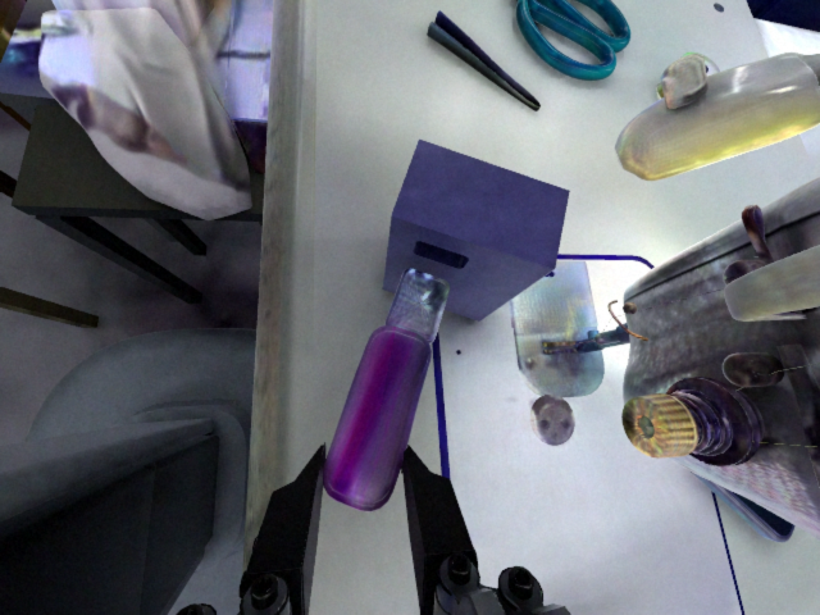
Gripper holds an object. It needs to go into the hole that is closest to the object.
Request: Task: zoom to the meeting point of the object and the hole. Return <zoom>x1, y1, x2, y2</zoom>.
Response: <zoom>260, 180, 540, 460</zoom>
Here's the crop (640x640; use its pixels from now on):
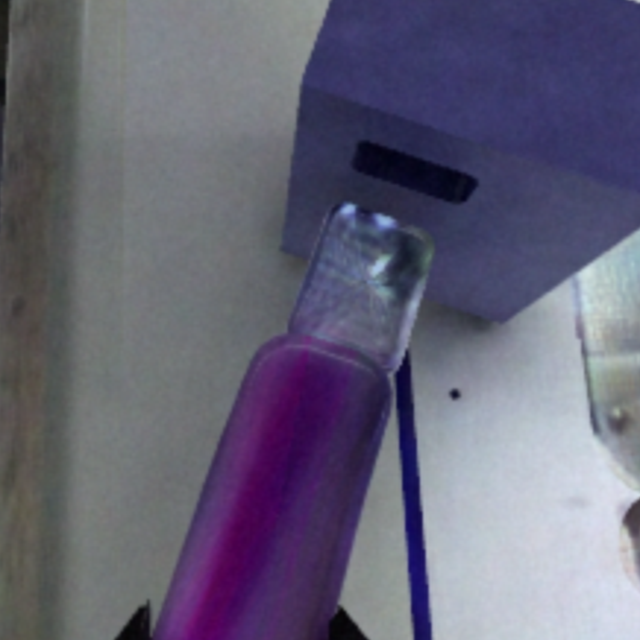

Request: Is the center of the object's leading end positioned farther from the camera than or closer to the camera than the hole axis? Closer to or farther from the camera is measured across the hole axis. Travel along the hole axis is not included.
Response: farther

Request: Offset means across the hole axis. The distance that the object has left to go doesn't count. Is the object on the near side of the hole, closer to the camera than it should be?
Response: No

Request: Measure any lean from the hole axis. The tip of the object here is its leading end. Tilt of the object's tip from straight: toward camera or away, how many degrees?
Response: Away, 4°

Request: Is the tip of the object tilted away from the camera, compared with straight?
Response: Yes

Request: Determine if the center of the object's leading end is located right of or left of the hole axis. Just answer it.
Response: left

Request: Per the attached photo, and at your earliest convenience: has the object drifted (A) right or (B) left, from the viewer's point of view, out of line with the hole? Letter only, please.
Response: B

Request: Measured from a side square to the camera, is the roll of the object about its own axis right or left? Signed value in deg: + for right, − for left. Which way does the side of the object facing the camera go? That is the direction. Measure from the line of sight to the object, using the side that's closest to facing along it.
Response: 4

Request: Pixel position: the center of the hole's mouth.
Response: x=412, y=173

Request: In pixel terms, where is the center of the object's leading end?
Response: x=382, y=223

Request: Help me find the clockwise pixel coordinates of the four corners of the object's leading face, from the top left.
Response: x=338, y=194, x=438, y=229, x=423, y=250, x=330, y=217

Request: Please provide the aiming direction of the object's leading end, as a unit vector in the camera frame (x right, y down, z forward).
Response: [0.29, -0.89, 0.35]

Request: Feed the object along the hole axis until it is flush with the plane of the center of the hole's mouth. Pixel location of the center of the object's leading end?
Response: x=392, y=191

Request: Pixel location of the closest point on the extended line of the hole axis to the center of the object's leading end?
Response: x=401, y=208
